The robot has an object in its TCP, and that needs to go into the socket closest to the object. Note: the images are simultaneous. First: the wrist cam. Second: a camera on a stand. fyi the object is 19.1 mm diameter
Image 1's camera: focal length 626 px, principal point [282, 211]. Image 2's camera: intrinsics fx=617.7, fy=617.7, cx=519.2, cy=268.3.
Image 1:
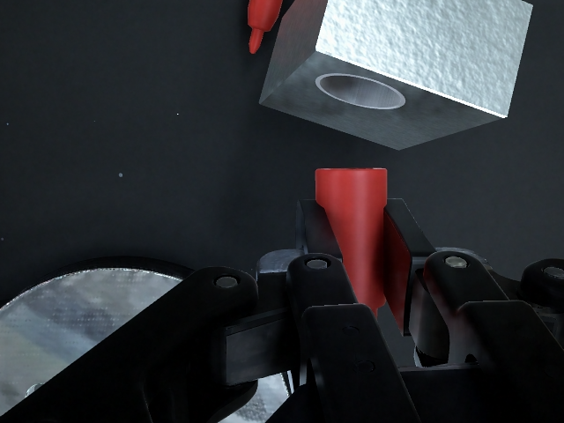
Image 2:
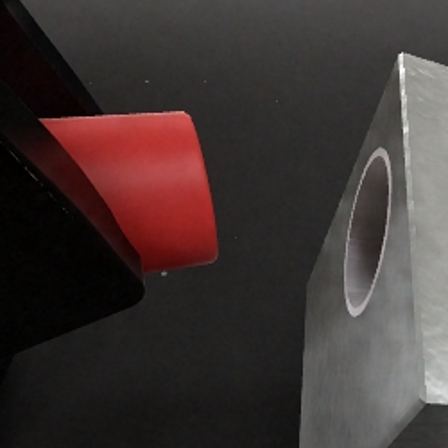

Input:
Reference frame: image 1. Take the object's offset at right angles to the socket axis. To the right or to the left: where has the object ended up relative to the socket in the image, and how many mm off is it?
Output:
To the right, 2.9 mm
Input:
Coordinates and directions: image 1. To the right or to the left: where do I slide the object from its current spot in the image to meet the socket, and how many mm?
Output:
To the left, 2.9 mm
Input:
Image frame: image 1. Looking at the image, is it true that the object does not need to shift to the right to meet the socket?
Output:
Yes
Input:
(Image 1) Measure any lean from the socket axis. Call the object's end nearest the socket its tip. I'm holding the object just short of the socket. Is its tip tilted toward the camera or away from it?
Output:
Toward the camera.
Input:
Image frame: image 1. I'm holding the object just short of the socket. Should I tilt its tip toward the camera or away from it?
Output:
Away from the camera.
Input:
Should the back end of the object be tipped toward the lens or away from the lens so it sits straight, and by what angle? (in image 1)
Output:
Toward the lens, 12.4°
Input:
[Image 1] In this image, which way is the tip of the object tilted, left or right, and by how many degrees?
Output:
Left, 14.6 degrees
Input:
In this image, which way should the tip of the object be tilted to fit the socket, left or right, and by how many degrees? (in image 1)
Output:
Right, 14.6 degrees
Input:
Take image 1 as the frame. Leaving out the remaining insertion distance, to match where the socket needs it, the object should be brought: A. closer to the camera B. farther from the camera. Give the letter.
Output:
B
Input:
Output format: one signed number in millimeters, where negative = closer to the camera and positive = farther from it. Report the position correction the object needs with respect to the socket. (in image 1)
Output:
4.3
